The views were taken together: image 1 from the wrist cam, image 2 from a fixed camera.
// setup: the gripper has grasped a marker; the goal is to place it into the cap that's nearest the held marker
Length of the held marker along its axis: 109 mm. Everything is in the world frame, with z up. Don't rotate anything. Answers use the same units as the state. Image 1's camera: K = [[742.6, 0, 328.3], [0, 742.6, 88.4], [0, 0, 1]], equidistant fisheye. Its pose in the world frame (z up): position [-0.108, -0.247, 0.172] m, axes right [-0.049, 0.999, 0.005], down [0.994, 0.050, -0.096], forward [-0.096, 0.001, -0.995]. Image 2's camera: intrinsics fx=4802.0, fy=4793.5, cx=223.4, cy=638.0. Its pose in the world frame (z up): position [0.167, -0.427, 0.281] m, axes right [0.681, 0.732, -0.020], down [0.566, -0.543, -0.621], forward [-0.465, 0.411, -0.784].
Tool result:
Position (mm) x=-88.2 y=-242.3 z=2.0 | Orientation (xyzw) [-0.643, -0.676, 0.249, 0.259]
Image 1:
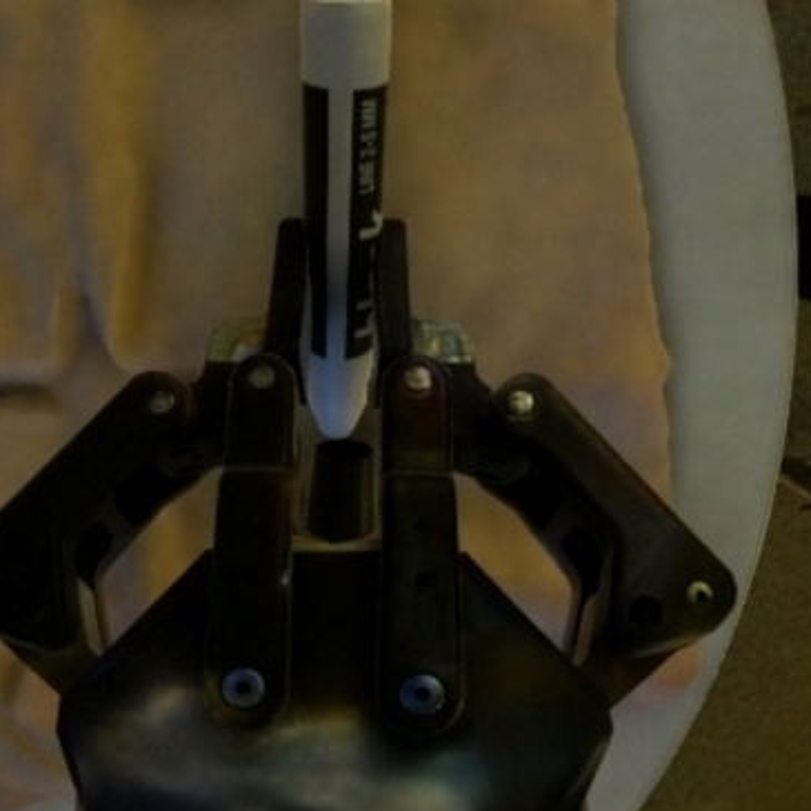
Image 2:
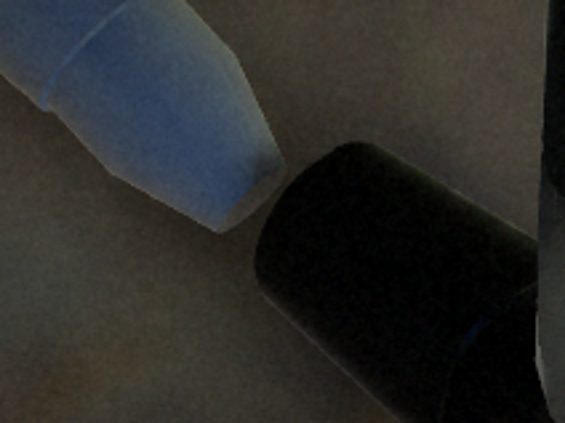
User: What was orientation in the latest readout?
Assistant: [-0.643, -0.676, 0.249, 0.259]
